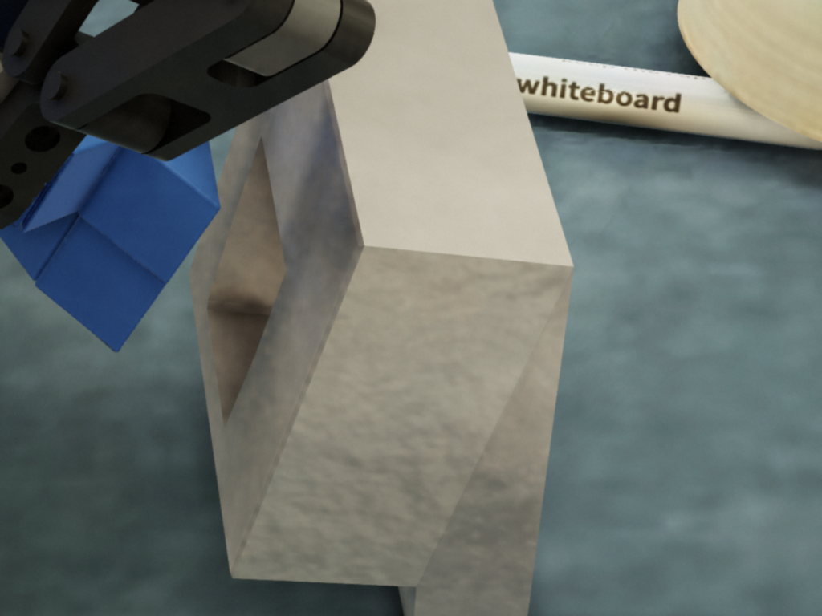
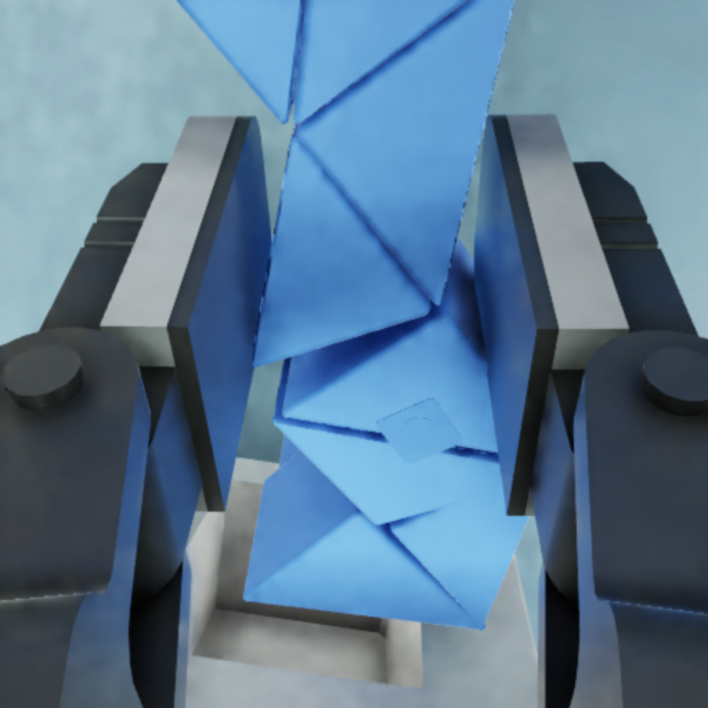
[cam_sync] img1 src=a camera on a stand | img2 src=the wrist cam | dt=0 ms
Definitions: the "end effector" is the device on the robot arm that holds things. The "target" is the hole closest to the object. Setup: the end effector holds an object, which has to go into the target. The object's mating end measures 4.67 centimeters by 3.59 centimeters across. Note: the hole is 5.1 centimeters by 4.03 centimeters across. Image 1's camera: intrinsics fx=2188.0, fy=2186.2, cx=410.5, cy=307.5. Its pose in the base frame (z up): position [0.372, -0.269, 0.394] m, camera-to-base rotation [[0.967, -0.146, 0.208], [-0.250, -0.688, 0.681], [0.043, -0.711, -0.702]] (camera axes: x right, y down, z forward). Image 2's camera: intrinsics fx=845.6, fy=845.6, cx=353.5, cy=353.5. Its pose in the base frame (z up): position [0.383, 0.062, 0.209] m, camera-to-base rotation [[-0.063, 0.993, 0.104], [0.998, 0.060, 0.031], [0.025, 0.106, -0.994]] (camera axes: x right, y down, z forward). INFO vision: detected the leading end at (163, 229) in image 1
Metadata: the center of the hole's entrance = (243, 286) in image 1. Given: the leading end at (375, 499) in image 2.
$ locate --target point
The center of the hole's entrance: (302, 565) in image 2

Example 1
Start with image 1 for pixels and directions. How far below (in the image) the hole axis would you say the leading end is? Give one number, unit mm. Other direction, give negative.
-10.4
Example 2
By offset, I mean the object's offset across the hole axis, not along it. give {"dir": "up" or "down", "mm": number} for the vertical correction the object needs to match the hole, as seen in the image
{"dir": "down", "mm": 10.4}
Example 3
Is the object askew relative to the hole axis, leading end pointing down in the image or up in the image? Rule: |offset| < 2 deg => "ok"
down
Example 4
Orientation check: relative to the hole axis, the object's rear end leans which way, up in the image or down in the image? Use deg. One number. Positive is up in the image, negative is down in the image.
11
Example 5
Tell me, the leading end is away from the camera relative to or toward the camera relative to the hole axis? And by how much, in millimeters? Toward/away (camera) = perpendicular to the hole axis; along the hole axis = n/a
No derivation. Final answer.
away, 4.0 mm
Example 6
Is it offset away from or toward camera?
Away
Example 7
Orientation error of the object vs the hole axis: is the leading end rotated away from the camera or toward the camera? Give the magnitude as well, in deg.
away, 12 deg
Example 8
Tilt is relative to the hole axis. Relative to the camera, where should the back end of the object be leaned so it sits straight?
Away from the camera
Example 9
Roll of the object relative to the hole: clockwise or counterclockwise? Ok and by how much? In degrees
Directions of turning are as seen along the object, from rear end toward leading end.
counterclockwise, 2 deg
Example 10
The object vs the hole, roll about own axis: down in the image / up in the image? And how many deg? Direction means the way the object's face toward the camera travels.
up, 2 deg
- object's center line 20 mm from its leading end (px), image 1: (78, 202)
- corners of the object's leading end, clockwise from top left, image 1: (206, 102), (227, 204), (120, 355), (104, 251)
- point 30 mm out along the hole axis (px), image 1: (103, 273)
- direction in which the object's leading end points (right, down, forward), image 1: [0.82, 0.26, 0.50]
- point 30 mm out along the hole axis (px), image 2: (324, 406)
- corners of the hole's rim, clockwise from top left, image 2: (215, 477), (415, 506), (423, 689), (143, 648)
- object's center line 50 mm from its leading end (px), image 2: (425, 216)
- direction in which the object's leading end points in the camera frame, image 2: [-0.11, 0.80, 0.59]
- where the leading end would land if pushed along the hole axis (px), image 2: (359, 591)
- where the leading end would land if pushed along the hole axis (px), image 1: (243, 237)
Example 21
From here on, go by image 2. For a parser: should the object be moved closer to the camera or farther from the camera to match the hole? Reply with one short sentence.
It should be moved farther from the camera.
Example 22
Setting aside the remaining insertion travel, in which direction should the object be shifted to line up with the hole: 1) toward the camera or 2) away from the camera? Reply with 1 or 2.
2
